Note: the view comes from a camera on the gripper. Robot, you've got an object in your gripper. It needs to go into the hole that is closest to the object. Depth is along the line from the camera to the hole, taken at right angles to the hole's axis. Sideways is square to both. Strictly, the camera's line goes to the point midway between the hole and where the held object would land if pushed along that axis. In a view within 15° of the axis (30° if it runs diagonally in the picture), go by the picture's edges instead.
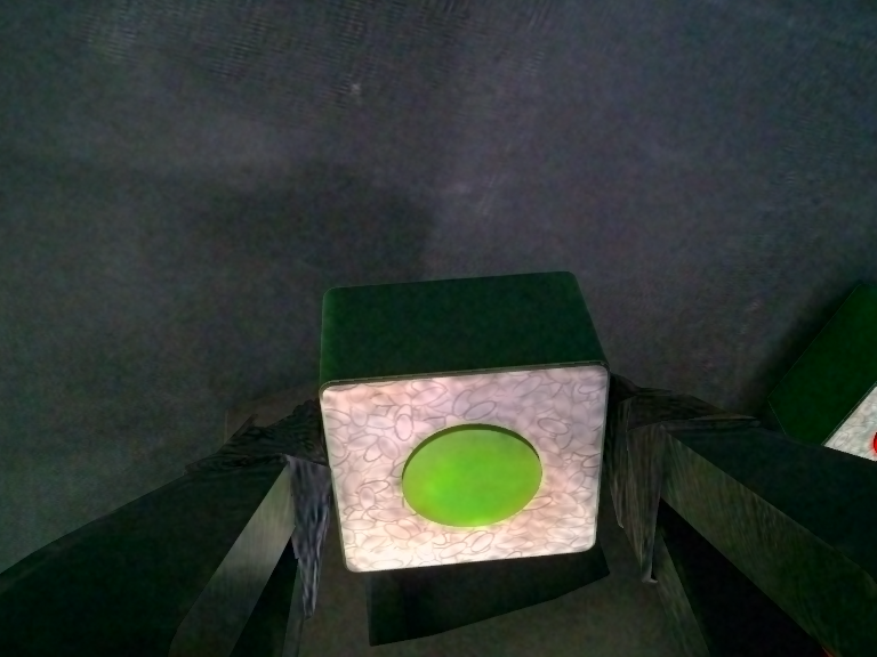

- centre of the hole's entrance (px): [476, 550]
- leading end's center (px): [463, 509]
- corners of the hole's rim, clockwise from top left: [359, 523], [573, 456], [612, 581], [370, 654]
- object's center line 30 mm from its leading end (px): [458, 362]
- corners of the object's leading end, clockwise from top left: [344, 471], [567, 451], [594, 552], [345, 575]
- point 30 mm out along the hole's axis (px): [418, 442]
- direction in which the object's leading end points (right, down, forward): [0.04, 0.79, 0.61]
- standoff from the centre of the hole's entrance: 13.8 mm
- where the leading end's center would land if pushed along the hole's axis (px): [487, 556]

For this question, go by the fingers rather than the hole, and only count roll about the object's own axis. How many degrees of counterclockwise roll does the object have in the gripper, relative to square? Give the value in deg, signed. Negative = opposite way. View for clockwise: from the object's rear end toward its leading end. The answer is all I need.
1

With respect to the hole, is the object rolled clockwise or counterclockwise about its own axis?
clockwise

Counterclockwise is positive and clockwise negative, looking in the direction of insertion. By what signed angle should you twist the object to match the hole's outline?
+2°

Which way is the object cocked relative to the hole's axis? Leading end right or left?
left

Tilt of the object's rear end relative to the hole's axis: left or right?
right

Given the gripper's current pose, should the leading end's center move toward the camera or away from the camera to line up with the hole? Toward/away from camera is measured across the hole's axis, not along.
away

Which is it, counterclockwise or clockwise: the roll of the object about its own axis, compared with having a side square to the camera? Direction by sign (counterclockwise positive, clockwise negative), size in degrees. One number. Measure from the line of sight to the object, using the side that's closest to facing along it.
4
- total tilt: 17 degrees
